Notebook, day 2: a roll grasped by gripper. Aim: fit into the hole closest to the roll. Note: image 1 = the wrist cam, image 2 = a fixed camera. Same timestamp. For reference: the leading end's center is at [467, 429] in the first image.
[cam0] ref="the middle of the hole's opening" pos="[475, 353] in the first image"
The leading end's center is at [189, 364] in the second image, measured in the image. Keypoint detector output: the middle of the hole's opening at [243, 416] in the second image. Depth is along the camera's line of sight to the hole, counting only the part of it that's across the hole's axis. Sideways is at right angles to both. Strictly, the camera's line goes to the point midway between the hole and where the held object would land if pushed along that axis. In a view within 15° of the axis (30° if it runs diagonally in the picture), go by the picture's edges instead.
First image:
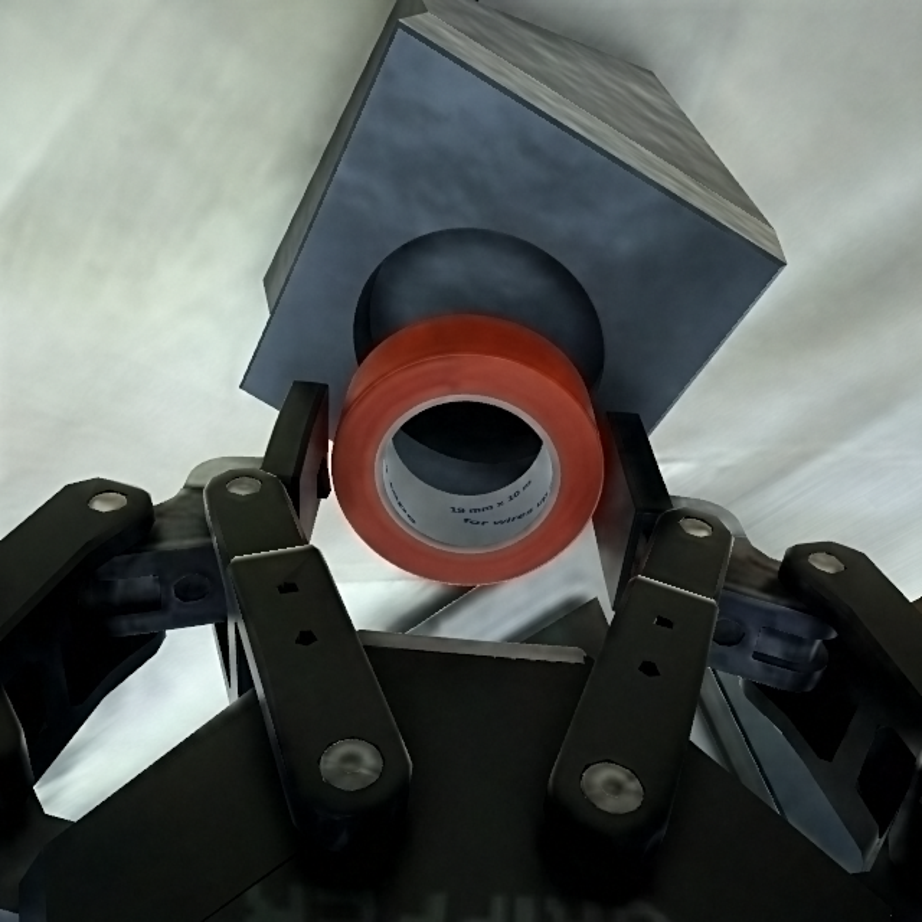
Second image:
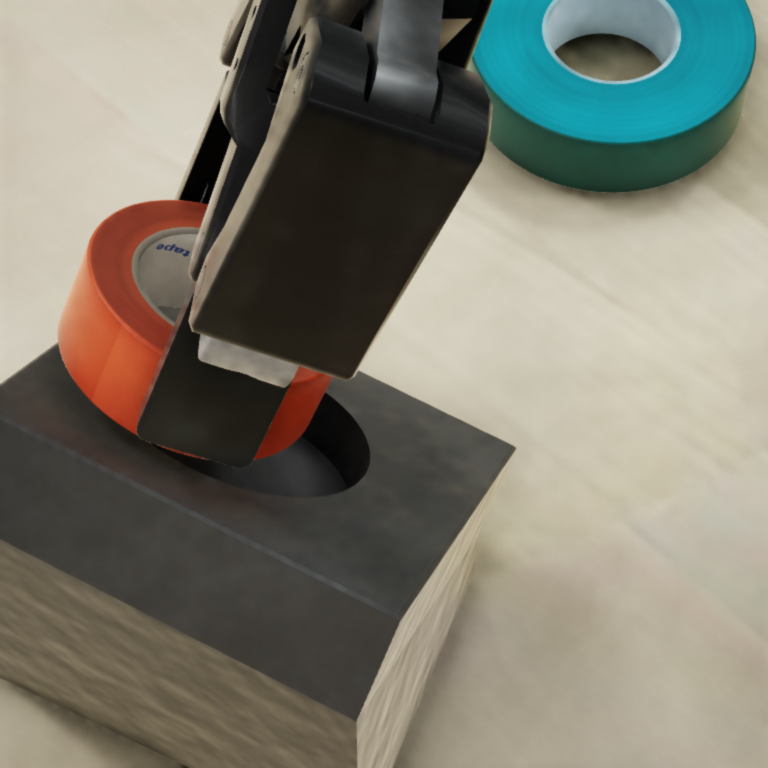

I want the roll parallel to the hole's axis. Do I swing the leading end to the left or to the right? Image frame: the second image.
right
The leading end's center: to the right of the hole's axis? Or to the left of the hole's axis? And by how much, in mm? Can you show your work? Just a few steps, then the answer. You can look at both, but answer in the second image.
Leading end at [189, 364], hole at [243, 416]
Gap along the axis ≈ 8.5 mm
Pushed straight in, it lands at [175, 401]
Its miss has a component of 68.5 px to the left
Scale that way ≈ 5.14 px/mm
Offset = 68.5 / 5.14 = 13.3 mm
Answer: left, 13.3 mm
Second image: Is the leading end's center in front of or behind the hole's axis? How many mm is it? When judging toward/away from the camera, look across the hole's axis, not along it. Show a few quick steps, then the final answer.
The second image: leading end at [189, 364], hole at [243, 416]
The first image: leading end at [467, 429], hole at [475, 353]
Let g be the gap along the axis, d the offset away from the second image's camera, and s the offset to the right in the second image
s ≈ -13.3 mm
In the second image it looks 5.7 mm out along the axis: 0.89 g + 0.46 d + 0.01 s = 5.7
In the first image it looks 5.7 mm across the axis (right is positive): -0.99 d - 0.15 s = 5.7
Solving: g = 8.5 mm, d = -3.7 mm
Answer: in front, 3.7 mm
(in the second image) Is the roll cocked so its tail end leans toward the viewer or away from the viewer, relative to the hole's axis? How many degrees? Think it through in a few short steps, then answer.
Leading end at [189, 364]
10 mm back along its center line: [206, 326]
If it were straight, that would be at [205, 320]
The difference has a component of 4.2 px toward the viewer
At about 2.27 px/mm, that's 4.2 / 2.27 = 1.9 mm
Its tail end leans asin(1.9 / 10) = 11° that way, so its leading end points away from the viewer
Answer: toward, 11°
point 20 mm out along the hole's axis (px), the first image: [454, 393]
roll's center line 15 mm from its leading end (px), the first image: [466, 464]
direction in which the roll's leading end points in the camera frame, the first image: [0.01, -0.50, 0.87]
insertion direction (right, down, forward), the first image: [0.21, -0.50, 0.84]
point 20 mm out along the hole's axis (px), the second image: [275, 330]
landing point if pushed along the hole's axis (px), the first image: [475, 411]
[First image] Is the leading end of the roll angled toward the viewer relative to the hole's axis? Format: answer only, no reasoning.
no
